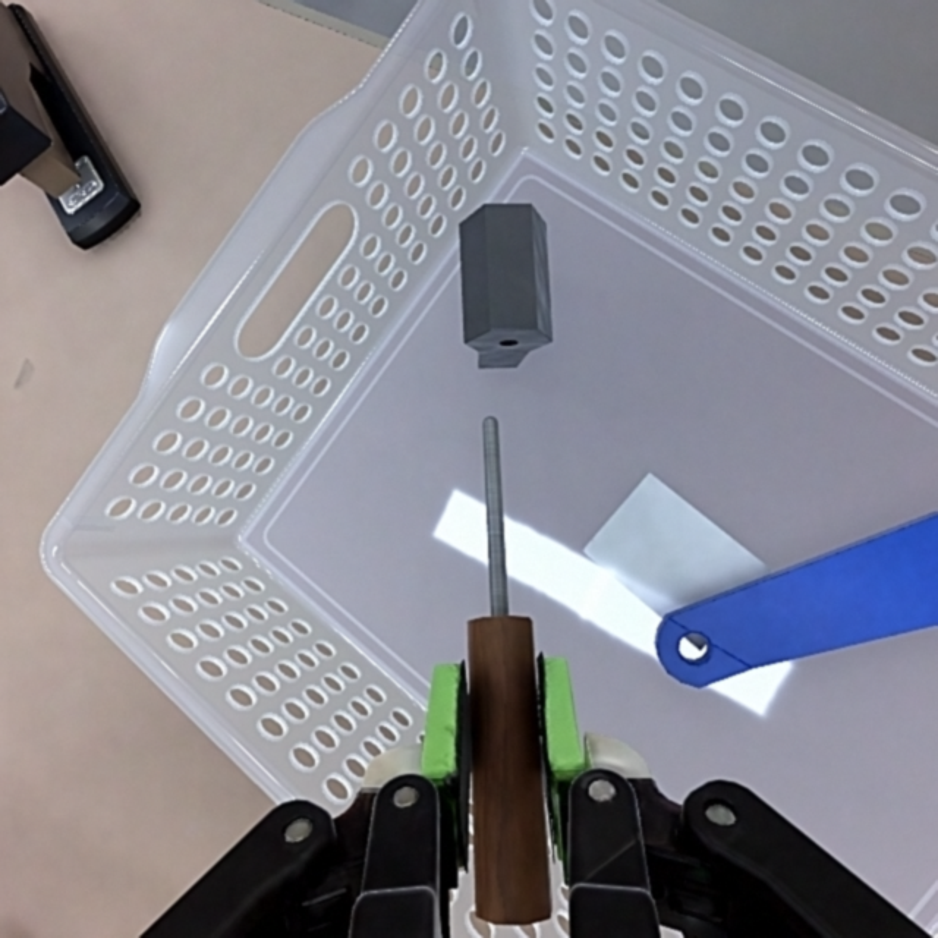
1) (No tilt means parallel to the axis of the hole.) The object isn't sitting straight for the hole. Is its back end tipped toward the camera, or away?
Toward
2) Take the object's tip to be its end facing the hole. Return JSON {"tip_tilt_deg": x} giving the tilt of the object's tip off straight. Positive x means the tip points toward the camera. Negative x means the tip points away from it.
{"tip_tilt_deg": -17}
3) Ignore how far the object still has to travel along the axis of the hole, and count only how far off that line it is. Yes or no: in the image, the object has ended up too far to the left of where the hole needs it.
Yes
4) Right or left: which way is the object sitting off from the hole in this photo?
left
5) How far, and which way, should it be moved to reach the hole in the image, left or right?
7 mm right
